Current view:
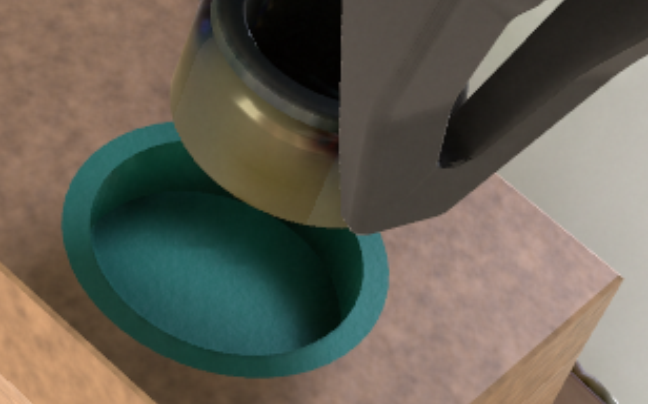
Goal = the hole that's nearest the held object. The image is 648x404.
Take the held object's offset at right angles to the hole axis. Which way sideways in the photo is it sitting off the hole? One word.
right
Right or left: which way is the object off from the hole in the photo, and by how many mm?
Right, 3.3 mm
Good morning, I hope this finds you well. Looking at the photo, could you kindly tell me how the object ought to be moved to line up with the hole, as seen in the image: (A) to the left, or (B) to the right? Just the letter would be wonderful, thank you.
A
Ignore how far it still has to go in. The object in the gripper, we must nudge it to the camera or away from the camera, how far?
To the camera, 4.4 mm.
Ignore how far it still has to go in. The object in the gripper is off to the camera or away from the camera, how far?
Away from the camera, 4.4 mm.
